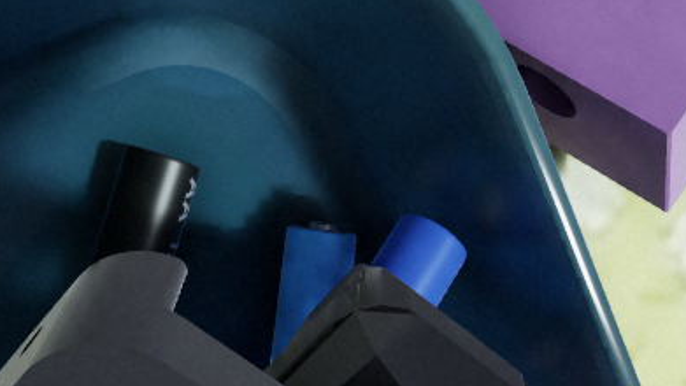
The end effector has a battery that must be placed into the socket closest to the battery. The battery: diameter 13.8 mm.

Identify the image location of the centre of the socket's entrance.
(543, 91)
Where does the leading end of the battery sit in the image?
(438, 229)
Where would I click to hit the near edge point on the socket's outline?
(551, 80)
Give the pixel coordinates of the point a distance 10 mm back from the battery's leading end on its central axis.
(410, 274)
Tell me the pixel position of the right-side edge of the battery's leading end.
(467, 248)
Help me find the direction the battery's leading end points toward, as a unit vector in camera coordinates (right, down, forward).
[0.48, -0.82, 0.30]
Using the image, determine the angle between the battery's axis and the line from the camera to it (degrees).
70
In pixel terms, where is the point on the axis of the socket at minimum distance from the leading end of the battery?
(438, 232)
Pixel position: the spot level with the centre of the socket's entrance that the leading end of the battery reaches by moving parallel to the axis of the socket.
(544, 87)
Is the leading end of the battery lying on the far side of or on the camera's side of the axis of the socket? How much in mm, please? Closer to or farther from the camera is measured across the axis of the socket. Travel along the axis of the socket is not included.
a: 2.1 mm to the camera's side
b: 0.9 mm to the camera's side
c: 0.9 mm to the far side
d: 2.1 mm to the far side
a
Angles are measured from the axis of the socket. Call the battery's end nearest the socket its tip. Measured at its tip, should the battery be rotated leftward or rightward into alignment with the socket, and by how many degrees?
Rightward, 5°
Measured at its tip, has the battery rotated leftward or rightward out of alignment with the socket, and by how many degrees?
Leftward, 5°
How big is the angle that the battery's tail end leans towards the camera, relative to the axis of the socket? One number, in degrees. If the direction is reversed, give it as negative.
11
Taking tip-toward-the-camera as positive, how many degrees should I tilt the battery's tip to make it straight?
11 degrees
